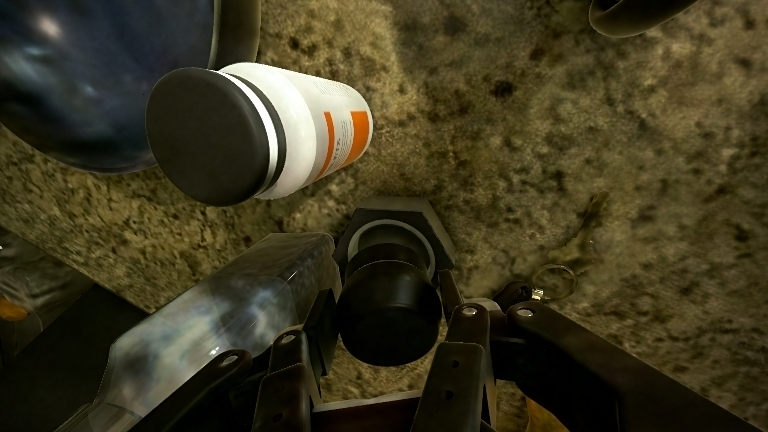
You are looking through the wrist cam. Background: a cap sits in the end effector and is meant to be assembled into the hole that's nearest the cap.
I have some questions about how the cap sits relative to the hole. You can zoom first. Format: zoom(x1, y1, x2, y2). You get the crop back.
zoom(300, 190, 520, 410)
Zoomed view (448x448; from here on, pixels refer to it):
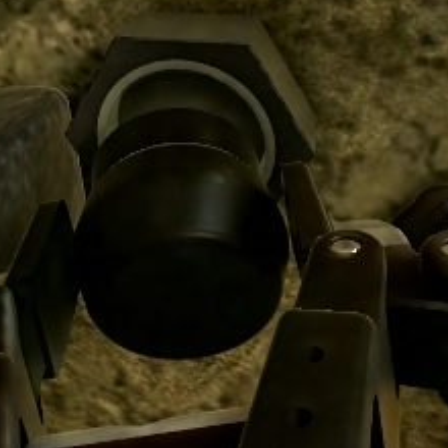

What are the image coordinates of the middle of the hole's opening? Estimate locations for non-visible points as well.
(183, 144)

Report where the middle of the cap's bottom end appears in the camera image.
(175, 175)

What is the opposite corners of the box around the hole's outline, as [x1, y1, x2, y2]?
[106, 68, 265, 214]

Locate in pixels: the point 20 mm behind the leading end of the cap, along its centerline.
(179, 228)

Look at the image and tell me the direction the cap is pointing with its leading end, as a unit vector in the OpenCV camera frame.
[-0.04, -0.50, 0.86]

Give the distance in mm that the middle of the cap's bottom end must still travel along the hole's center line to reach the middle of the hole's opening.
11.8 mm

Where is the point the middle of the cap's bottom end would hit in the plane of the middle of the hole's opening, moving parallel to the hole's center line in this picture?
(184, 154)

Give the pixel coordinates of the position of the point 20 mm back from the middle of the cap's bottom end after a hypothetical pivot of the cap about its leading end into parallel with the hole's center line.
(158, 217)

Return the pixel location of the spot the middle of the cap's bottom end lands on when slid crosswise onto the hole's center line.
(174, 165)

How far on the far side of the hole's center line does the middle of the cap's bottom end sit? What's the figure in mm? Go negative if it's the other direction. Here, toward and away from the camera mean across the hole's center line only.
+3.0

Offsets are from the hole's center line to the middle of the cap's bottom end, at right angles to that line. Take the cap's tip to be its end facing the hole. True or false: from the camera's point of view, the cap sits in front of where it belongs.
False

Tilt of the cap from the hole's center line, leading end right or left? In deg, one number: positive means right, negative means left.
-18

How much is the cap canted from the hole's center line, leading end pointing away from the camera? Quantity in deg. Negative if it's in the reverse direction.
-4

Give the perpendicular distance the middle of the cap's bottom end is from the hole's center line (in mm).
3.3 mm
